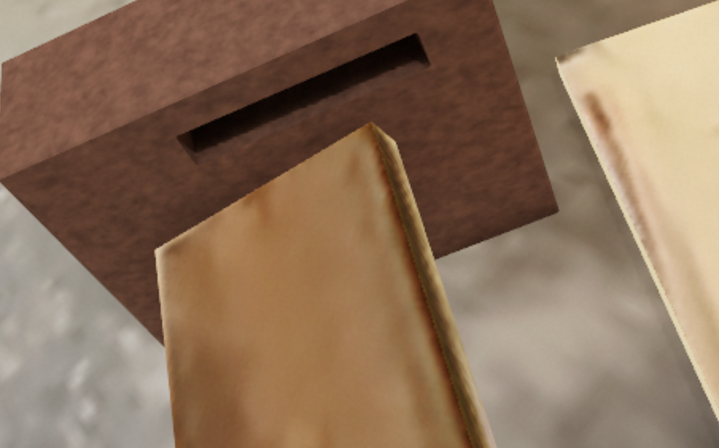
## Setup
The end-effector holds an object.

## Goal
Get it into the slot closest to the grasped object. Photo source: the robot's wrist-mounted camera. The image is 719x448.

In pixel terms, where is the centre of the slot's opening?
(302, 101)
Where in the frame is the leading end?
(269, 196)
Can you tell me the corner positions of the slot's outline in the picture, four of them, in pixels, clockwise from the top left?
(175, 136), (417, 31), (431, 66), (196, 166)
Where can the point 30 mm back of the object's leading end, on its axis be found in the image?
(303, 363)
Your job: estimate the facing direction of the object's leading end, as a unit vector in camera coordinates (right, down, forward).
[-0.12, -0.69, 0.71]
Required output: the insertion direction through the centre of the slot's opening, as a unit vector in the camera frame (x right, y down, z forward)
[-0.14, -0.65, 0.74]
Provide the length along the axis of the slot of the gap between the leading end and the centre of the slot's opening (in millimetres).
17.5 mm
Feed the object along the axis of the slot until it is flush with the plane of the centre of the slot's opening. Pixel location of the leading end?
(251, 122)
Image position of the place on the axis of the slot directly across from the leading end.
(325, 174)
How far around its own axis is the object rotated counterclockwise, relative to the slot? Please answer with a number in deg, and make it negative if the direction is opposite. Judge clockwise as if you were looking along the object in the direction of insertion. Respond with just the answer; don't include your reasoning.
16
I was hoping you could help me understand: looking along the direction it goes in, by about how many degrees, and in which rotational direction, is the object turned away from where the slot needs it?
16° counterclockwise
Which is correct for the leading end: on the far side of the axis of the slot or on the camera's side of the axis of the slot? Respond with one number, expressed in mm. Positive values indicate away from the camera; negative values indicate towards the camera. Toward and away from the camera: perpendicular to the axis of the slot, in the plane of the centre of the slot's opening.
1.5
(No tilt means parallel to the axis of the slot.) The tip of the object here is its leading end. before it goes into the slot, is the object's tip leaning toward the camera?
yes
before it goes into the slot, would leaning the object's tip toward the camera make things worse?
yes
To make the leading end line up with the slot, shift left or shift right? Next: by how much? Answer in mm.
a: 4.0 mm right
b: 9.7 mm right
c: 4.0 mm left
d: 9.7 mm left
b
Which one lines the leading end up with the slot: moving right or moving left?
right
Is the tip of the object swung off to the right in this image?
Yes.
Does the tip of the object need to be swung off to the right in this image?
No.
